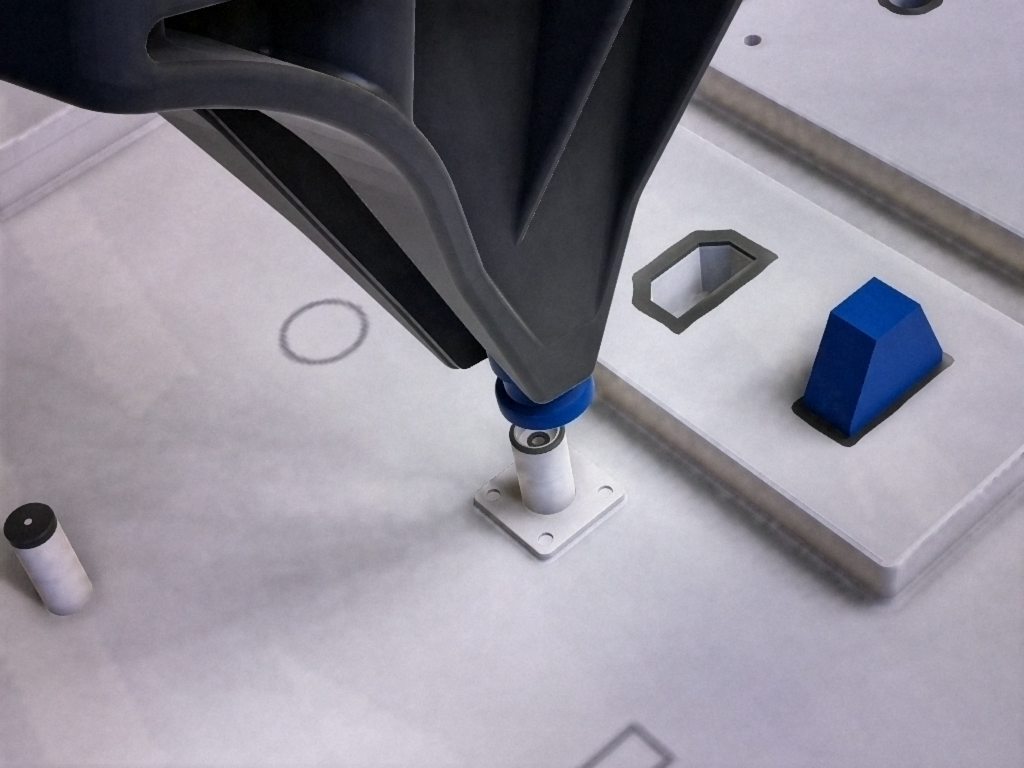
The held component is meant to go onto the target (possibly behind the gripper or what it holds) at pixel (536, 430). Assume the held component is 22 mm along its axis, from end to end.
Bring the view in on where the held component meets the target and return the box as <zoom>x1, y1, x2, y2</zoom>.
<zoom>450, 320, 650, 520</zoom>
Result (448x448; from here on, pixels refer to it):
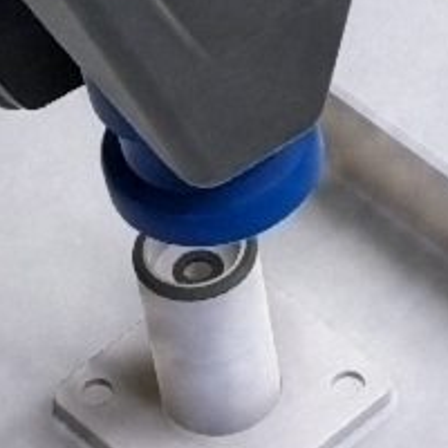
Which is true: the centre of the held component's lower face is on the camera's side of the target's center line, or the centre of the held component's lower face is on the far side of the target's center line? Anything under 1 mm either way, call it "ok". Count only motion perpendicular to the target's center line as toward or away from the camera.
Camera's side
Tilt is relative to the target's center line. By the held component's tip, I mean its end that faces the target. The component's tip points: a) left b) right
b
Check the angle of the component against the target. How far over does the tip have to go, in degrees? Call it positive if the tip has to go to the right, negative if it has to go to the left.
-3°
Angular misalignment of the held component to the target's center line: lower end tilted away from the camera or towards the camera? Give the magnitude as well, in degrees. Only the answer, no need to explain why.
Towards, 1 deg
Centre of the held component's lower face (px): [216, 168]
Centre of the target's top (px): [194, 247]
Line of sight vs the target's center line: 41 deg
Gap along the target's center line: 11.8 mm
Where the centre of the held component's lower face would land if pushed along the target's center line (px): [237, 287]
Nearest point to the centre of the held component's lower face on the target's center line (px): [171, 128]
